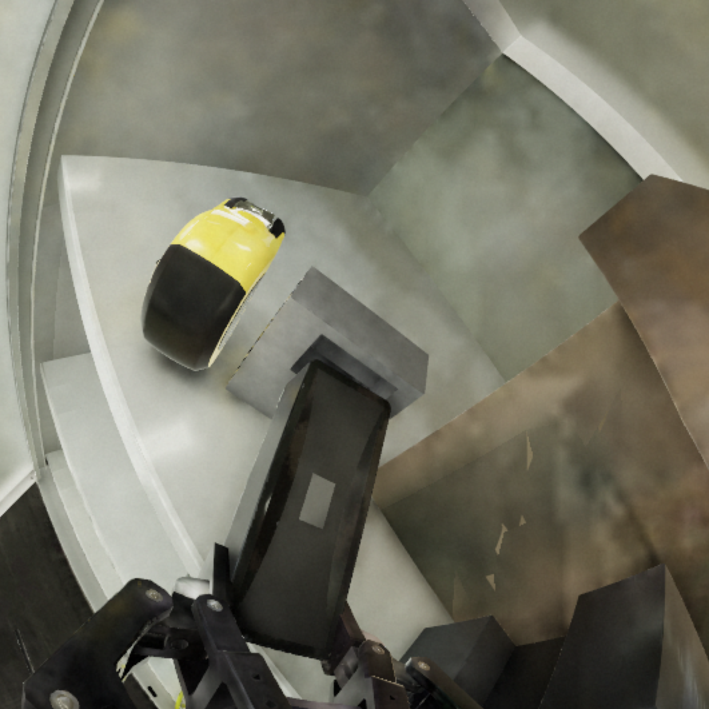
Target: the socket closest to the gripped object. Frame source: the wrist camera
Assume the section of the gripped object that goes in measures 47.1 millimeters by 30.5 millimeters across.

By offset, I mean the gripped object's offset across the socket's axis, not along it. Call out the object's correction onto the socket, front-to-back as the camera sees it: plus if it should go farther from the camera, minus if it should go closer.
-4 mm

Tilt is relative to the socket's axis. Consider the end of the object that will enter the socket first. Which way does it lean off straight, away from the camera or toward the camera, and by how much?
Toward the camera, 12°
